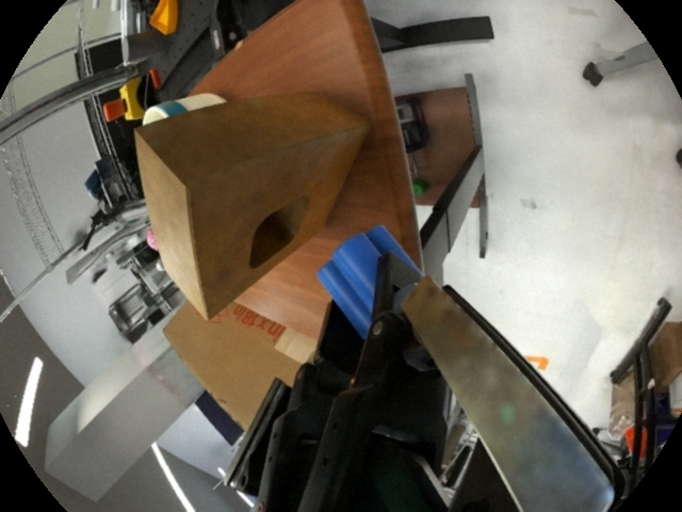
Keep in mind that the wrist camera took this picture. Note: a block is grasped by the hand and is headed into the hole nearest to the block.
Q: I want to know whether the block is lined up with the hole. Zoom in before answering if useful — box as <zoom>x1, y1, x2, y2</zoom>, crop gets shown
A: <zoom>160, 110, 400, 350</zoom>
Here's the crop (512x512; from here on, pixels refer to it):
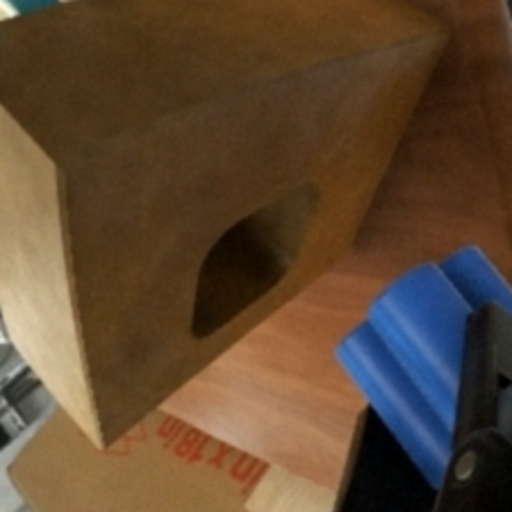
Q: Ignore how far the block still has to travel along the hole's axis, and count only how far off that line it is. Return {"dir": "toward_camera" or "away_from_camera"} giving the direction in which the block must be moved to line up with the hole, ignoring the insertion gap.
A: {"dir": "toward_camera"}
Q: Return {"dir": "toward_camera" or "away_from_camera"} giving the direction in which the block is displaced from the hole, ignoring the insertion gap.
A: {"dir": "away_from_camera"}
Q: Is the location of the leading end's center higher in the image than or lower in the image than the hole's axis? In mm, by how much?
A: Higher, 16.1 mm
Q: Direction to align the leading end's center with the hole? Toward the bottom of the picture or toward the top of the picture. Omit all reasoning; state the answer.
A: Down
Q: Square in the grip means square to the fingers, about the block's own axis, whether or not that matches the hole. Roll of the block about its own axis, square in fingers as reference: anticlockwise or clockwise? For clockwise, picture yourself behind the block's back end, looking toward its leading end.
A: Anticlockwise
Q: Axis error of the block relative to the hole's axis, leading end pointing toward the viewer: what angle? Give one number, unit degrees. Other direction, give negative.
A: -5
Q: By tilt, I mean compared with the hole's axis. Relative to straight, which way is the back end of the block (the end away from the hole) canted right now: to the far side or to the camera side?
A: Camera side
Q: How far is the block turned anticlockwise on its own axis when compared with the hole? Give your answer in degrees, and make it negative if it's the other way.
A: -5
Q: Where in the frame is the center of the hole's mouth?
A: (255,262)
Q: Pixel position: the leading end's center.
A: (405,299)
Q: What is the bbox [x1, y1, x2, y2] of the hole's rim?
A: [188, 170, 329, 352]
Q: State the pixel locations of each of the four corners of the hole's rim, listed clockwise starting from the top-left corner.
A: (203,243), (329,170), (290,275), (188,352)
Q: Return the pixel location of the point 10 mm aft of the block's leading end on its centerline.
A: (431,333)
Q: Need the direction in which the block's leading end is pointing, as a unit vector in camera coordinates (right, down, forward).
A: [-0.59, -0.78, 0.22]
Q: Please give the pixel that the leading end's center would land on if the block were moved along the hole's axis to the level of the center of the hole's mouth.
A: (301,215)
